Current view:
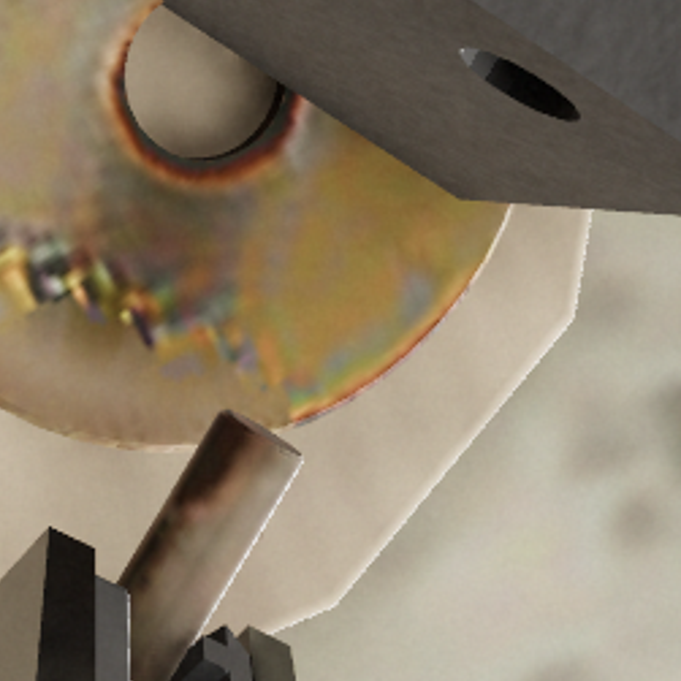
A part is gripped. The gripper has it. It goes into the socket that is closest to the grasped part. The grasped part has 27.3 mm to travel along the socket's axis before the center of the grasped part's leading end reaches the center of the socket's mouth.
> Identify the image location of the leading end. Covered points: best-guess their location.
(263, 431)
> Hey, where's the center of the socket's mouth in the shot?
(519, 84)
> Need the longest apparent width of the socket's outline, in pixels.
138
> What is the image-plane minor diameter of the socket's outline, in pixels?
32
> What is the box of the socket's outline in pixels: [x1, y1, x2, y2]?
[460, 47, 579, 121]
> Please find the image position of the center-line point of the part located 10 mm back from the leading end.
(185, 562)
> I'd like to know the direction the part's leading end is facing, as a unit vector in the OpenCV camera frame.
[0.51, -0.86, -0.01]
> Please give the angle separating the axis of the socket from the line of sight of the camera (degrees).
76.8
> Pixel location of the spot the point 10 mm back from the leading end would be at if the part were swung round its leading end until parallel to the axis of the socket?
(183, 564)
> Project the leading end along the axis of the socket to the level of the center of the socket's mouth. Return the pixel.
(476, 79)
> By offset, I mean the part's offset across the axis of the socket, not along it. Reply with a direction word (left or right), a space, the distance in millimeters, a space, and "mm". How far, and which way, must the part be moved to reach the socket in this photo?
right 2.5 mm
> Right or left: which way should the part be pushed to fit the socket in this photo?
It should be pushed to the right.
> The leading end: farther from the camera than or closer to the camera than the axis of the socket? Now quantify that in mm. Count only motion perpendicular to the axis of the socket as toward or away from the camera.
5.0 mm farther
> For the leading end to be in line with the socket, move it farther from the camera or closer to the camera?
closer
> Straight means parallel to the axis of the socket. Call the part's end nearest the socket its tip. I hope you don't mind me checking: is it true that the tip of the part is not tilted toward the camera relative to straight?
No
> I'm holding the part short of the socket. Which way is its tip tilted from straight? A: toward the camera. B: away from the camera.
A
